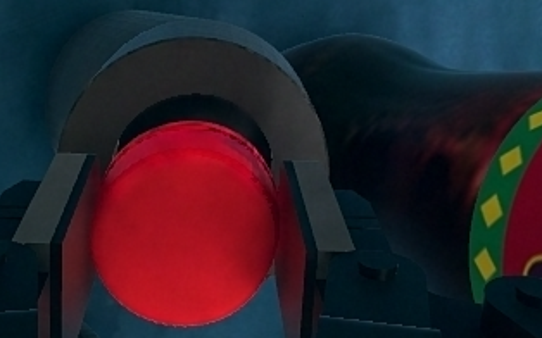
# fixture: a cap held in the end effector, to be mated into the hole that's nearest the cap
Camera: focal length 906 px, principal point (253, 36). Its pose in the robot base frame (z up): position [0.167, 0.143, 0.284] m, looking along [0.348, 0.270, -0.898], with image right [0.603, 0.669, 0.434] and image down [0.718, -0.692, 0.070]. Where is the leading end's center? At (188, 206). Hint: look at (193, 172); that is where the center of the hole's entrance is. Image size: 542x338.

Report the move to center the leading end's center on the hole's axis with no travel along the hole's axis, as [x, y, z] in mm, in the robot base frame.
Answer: [-0.1, 0.2, 0.1]
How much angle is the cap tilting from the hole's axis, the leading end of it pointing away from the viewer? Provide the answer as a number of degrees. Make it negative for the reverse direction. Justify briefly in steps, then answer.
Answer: Leading end at (188, 206)
10 mm back along its center line: (188, 227)
If it were straight, that would be at (186, 225)
The difference has a component of 2.2 px away from the viewer
At about 5.85 px/mm, that's 2.2 / 5.85 = 0.4 mm
Its rear end leans asin(0.4 / 10) = 2° that way, so its leading end points toward the viewer
=> -2
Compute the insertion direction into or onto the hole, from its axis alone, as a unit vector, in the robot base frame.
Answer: [0.24, 0.33, -0.91]
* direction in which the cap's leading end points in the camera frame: [-0.06, -0.16, 0.98]
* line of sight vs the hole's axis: 16 degrees
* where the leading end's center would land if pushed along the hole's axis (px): (192, 173)
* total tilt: 3 degrees
